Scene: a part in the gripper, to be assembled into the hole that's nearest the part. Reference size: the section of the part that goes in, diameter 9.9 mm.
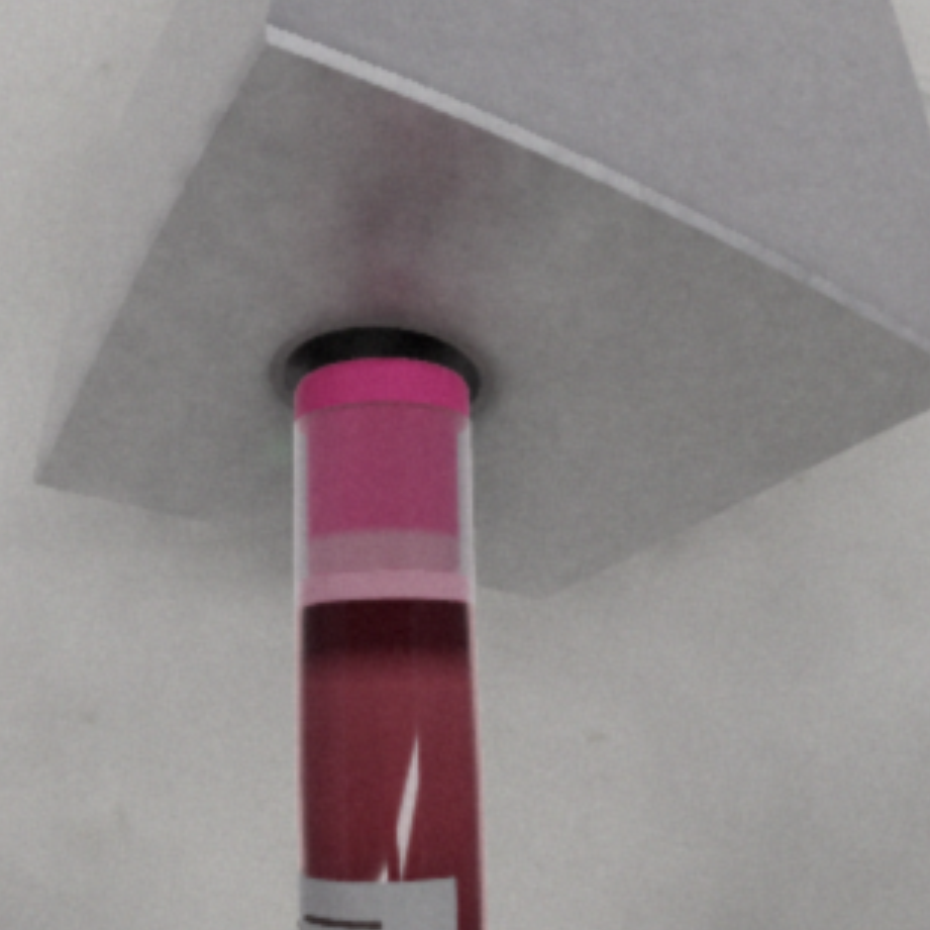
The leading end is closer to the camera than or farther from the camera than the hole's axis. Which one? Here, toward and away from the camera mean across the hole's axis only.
closer
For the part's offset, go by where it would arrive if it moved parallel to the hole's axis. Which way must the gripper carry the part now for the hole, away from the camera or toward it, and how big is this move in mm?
Away from the camera, 4 mm.
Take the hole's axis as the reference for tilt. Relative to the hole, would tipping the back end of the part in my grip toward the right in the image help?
No
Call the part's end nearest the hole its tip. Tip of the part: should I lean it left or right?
Right.
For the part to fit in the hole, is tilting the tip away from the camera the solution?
Yes
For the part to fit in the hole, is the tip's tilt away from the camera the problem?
No
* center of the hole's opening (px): (381, 381)
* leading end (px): (381, 381)
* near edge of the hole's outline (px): (385, 326)
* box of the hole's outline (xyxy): [282, 326, 480, 428]
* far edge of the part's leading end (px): (378, 405)
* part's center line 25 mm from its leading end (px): (391, 831)
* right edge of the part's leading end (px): (468, 380)
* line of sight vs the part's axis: 72.7°
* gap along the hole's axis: 3 mm
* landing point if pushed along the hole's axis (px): (384, 343)
